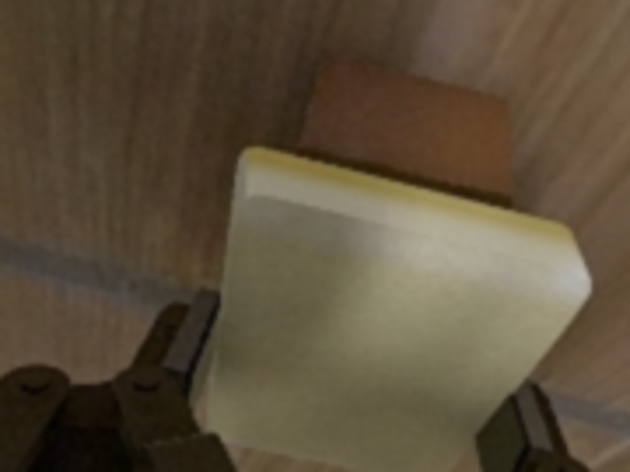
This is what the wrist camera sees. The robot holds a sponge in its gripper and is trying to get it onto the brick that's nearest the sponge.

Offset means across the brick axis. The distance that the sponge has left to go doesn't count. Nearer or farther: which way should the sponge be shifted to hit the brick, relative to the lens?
Farther
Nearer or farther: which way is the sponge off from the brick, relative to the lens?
Nearer
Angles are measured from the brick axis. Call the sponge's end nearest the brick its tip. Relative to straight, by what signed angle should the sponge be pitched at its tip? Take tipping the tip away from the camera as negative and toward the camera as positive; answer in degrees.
+3°
